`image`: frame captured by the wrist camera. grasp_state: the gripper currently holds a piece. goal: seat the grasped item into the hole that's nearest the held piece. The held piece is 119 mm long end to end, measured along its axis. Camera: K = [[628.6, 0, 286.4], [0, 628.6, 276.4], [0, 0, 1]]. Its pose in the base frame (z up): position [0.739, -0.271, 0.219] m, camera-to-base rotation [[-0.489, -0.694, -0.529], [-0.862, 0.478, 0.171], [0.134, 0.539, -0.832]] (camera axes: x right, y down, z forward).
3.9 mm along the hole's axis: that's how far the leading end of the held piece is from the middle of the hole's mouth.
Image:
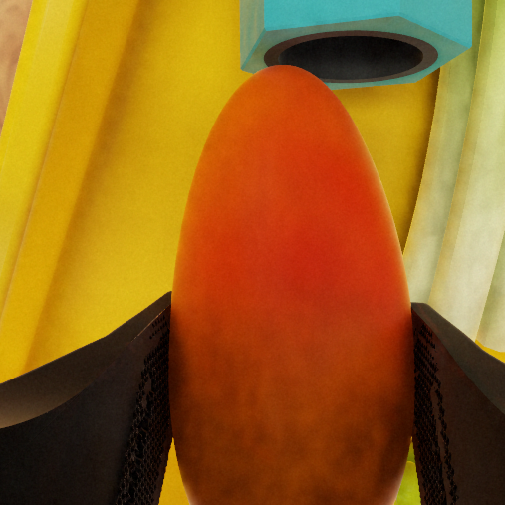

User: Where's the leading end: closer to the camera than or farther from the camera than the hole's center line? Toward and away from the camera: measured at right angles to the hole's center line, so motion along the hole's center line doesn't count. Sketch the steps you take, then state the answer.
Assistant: Leading end at (283, 69), hole at (350, 59)
Gap along the axis ≈ 3.9 mm
Pushed straight in, it lands at (283, 53)
Its miss has a component of 8.0 px closer to the camera
Scale that way ≈ 1.33 px/mm
Offset = 8.0 / 1.33 = 6.0 mm
So: Closer
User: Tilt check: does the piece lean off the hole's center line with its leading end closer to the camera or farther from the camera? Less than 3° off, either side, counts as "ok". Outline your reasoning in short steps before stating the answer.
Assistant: If it were straight, the piece would be seen about 73° from end-on
It's seen about 62° from end-on
Its back end leans 73 - 62 = 11° closer to the camera, so its leading end points farther from the camera
So: Farther
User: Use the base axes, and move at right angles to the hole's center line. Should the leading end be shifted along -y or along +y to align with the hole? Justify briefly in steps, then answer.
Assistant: Move right ≈ 16.6 mm, along [-0.45, -0.87, 0.17]
Move farther from the camera ≈ 6.0 mm, along [-0.54, 0.12, -0.83]
y: 16.6 × -0.87 + 6.0 × 0.12 = -13.7 mm
So: -y
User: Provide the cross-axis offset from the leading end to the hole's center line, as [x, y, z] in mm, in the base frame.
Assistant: [-10.8, -13.8, -2.2]
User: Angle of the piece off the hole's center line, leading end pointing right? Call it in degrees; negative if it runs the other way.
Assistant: -1
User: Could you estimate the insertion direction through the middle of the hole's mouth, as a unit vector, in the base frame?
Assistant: [0.71, -0.47, -0.53]
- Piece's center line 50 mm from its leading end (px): (286, 270)
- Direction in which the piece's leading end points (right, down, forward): [-0.02, -0.98, 0.18]
